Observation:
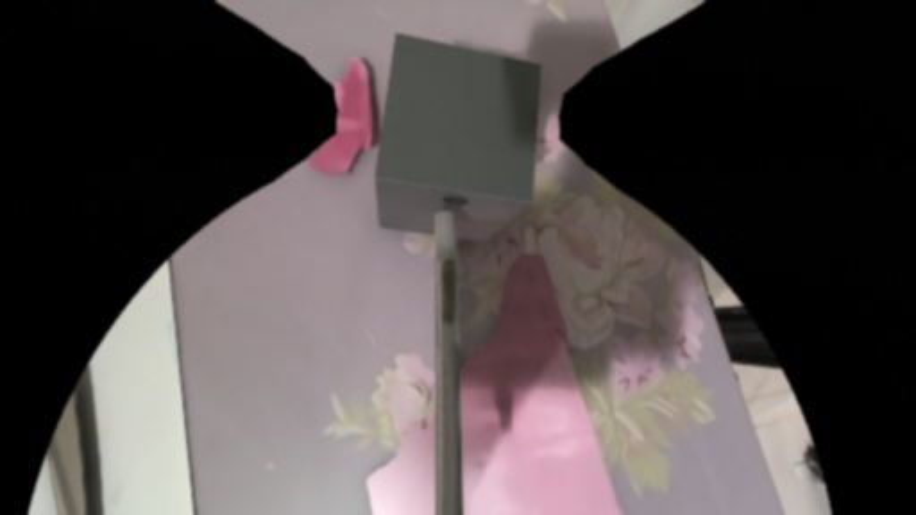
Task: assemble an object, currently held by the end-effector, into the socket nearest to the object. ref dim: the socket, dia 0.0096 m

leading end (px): (445, 215)
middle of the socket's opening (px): (455, 200)
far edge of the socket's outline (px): (455, 204)
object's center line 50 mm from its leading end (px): (447, 347)
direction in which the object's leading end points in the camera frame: [-0.02, -0.93, 0.38]
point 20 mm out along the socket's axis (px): (450, 251)
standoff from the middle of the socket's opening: 6 mm
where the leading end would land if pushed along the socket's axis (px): (447, 201)

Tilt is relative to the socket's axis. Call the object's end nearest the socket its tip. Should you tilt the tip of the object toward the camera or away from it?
toward

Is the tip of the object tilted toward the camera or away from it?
away
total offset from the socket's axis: 4 mm
